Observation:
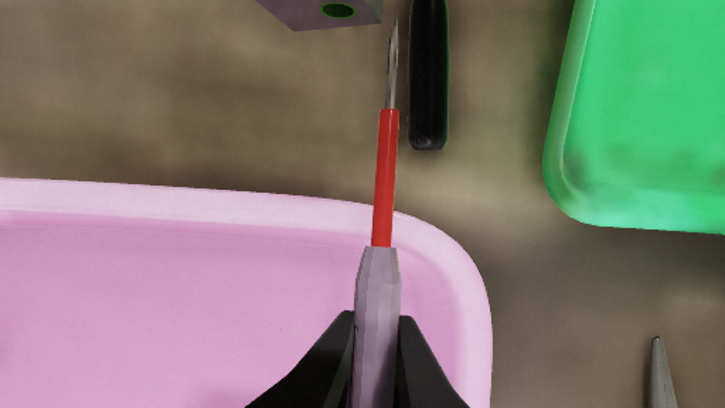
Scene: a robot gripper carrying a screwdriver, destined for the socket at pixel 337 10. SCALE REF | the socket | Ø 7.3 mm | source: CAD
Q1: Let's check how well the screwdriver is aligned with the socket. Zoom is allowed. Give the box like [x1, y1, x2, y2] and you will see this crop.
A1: [310, 0, 520, 210]
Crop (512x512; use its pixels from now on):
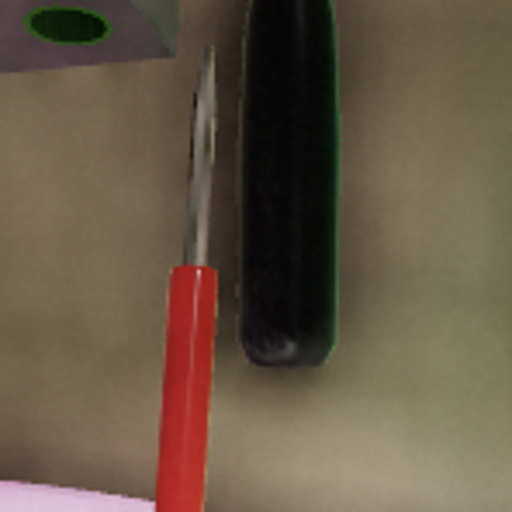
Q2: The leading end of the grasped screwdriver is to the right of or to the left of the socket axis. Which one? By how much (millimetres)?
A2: Right, 13.6 mm
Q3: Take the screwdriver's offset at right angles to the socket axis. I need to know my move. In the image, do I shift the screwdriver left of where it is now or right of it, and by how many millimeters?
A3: Left of it, 13.6 mm
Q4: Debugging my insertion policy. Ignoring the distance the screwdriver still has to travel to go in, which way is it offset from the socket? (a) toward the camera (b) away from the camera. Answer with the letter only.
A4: b
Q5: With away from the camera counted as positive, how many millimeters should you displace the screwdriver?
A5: -2.9 mm
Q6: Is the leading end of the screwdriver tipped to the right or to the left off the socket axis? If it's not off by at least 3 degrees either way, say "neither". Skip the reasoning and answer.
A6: neither
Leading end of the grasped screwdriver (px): (208, 48)
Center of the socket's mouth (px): (68, 26)
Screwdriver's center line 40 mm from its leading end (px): (182, 455)
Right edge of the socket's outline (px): (106, 28)
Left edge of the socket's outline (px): (29, 23)
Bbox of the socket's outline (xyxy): [29, 8, 105, 42]
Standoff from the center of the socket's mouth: 0.0 mm
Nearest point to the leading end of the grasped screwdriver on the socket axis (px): (68, 26)
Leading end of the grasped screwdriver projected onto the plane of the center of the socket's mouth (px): (208, 48)
